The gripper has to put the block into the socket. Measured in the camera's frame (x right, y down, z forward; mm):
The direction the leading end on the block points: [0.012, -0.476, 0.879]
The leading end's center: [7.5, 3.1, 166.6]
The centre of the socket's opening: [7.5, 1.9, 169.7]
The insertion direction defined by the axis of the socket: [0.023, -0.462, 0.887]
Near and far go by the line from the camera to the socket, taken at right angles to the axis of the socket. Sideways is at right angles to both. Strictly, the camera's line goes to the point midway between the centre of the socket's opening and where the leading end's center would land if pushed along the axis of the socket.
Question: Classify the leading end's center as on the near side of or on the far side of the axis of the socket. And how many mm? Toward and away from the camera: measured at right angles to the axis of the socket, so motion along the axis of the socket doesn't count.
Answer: Near side, 0.4 mm

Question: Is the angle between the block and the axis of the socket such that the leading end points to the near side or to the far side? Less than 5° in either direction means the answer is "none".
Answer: none

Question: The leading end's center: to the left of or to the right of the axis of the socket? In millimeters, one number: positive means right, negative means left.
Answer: 0.1

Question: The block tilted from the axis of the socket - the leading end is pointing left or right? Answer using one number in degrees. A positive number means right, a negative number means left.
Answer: -0.6
